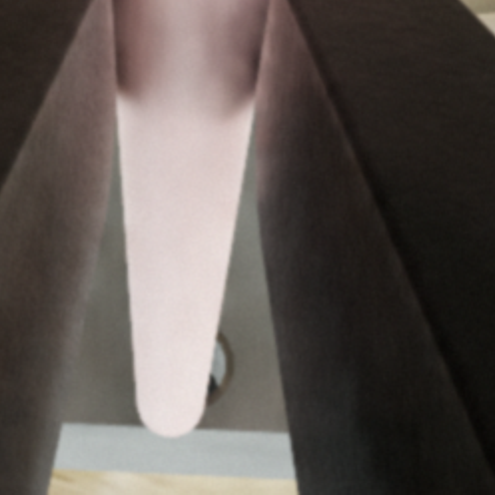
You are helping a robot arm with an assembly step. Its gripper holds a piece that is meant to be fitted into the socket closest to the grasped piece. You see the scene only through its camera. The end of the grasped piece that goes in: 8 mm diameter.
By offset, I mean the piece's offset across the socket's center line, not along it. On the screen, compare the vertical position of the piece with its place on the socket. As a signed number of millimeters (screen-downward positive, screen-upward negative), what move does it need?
-6.8 mm
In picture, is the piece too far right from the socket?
No
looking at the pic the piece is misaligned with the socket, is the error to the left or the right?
to the left
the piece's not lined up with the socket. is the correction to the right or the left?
to the right
